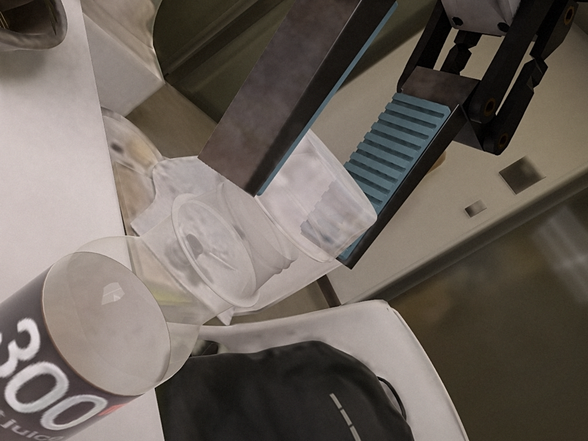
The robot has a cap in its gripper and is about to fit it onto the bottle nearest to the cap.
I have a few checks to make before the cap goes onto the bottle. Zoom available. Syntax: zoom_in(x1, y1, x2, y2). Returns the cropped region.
zoom_in(140, 120, 360, 340)
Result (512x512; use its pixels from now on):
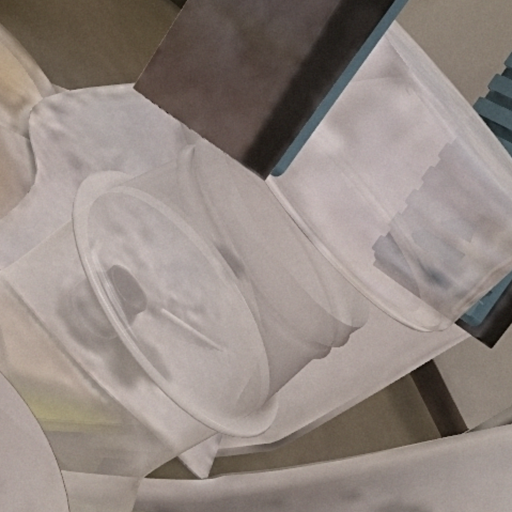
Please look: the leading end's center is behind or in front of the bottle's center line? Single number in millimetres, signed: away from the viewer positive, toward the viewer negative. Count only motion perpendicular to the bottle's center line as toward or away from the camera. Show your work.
Leading end at (335, 206), bottle at (280, 235)
Gap along the axis ≈ 8.8 mm
Pushed straight on, it lands at (281, 242)
Its miss has a component of 3.3 px toward the viewer
Scale that way ≈ 2.23 px/mm
Offset = 3.3 / 2.23 = 1.5 mm
Answer: -1.5
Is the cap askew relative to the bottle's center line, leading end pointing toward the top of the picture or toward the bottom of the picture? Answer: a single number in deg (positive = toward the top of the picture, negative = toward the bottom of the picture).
-6
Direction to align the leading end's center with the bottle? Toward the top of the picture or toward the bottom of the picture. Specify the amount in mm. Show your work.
Leading end at (335, 206), bottle at (280, 235)
Gap along the axis ≈ 8.8 mm
Pushed straight on, it lands at (281, 242)
Its miss has a component of 6.1 px toward the bottom of the picture
Scale that way ≈ 7.59 px/mm
Offset = 6.1 / 7.59 = 0.8 mm
Answer: Up, 0.8 mm
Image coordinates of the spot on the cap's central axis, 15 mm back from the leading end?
(424, 131)
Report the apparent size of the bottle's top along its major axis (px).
252 px
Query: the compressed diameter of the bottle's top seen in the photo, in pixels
73 px
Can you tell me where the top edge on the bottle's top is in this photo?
(209, 129)
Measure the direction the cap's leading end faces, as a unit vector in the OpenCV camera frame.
[-0.75, 0.62, 0.23]
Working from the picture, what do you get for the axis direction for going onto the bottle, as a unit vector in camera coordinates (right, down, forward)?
[-0.81, 0.53, 0.23]
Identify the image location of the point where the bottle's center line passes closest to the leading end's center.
(334, 199)
